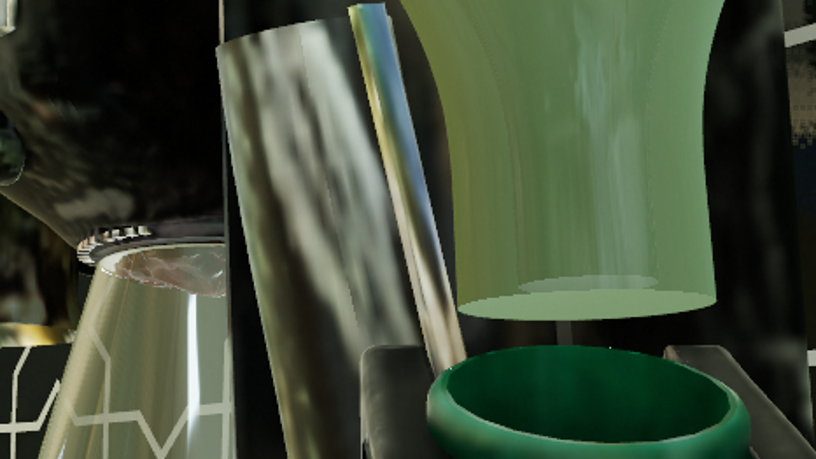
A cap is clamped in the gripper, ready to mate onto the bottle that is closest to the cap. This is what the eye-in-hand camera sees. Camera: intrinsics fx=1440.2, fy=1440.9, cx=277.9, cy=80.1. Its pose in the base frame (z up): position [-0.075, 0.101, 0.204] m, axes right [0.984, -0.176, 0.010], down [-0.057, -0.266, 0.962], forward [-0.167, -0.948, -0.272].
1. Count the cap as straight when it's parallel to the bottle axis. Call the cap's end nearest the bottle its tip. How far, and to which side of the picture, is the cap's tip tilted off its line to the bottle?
5° to the right

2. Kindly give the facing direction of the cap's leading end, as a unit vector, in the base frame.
[0.08, 0.39, -0.92]

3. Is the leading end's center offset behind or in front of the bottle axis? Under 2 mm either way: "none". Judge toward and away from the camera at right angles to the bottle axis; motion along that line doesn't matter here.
none

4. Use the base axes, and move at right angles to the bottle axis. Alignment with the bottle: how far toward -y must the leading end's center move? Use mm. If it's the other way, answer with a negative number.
-0.8

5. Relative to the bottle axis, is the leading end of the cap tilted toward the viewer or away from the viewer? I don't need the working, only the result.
toward

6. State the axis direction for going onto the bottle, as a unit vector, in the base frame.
[0.00, 0.00, -1.00]

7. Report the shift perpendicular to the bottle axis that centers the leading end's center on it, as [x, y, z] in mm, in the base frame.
[0.4, 0.8, 0.0]
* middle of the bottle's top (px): [584, 306]
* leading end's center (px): [585, 390]
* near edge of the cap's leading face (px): [582, 449]
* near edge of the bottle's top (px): [583, 289]
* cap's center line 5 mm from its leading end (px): [584, 439]
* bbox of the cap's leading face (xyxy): [427, 341, 750, 451]
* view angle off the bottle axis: 83°
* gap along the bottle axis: 8.2 mm
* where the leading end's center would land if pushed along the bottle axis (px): [580, 307]
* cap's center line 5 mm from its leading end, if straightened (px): [589, 442]
